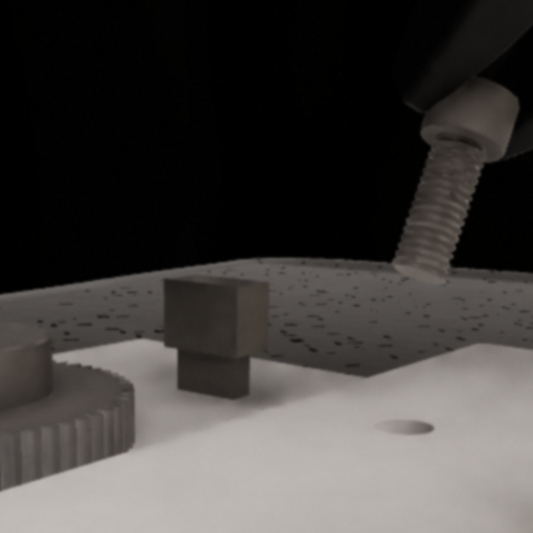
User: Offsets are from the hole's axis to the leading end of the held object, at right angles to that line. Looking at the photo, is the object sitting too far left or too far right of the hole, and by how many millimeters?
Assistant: Too far right, 0.9 mm
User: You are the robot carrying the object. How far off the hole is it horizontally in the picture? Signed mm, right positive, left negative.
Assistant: +0.9 mm
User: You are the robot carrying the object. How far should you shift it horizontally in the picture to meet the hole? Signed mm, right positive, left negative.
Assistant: -0.9 mm
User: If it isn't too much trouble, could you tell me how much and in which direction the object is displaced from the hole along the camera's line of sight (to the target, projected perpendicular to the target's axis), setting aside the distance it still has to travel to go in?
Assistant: 1.3 mm toward the camera
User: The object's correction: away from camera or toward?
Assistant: Away from the camera.
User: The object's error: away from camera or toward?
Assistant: Toward the camera.
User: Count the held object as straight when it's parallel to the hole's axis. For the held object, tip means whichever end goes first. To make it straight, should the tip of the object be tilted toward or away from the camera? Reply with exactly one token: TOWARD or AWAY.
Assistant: AWAY
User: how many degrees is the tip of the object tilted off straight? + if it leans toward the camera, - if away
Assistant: +18°
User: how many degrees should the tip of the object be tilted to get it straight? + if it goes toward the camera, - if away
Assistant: -18°
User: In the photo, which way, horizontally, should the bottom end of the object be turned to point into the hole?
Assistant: Right
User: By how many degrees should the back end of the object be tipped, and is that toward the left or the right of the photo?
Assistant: 15°, toward the left.
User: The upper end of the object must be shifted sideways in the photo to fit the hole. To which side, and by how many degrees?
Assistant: Left, 15°
